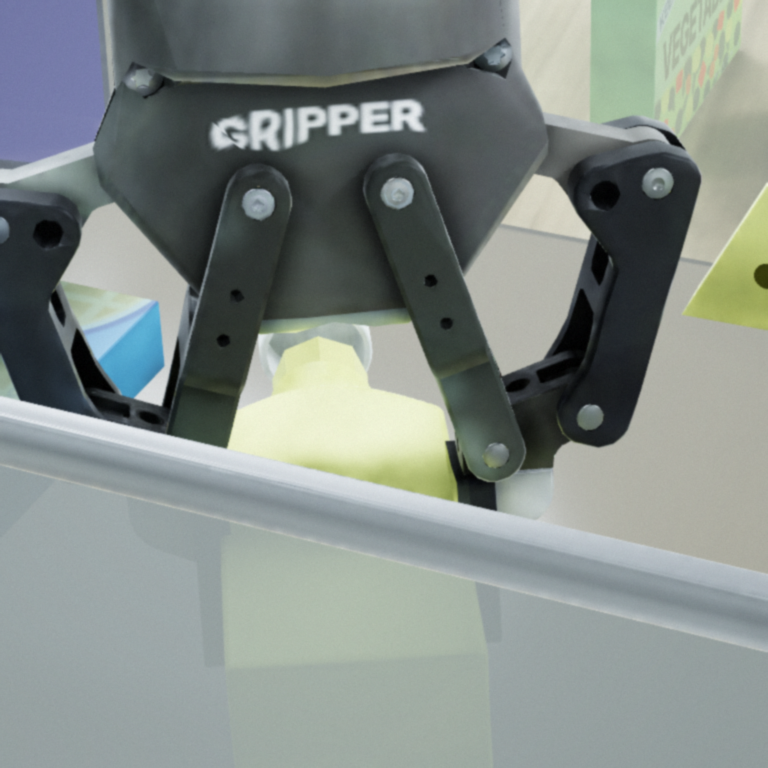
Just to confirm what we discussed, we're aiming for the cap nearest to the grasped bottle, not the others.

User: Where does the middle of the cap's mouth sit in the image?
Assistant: (315, 353)
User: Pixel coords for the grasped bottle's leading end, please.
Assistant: (319, 376)
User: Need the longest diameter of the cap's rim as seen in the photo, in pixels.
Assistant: 98 px
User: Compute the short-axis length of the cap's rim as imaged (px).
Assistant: 82 px
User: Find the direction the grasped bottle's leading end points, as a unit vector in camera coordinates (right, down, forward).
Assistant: [-0.08, -0.53, 0.84]
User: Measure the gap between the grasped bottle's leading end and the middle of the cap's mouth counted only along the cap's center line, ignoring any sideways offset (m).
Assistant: 0.0128 m
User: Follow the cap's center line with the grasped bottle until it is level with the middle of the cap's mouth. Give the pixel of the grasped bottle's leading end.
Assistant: (315, 347)
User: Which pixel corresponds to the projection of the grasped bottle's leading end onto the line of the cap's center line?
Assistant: (319, 382)
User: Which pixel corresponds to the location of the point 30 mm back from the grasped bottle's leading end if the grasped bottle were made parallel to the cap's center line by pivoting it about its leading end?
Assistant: (329, 449)
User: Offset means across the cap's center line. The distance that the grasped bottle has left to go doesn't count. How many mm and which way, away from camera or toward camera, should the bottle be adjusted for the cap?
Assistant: 1.6 mm away from the camera.
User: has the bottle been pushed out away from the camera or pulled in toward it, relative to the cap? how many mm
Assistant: pulled in toward the camera, 1.6 mm
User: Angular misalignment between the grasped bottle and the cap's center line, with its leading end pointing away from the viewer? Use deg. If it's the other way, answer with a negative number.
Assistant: 0.2
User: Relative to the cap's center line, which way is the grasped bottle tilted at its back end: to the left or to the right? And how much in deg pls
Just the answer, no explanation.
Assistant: left, 0.9°
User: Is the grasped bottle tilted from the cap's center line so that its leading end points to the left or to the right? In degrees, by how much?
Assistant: right, 0.9°
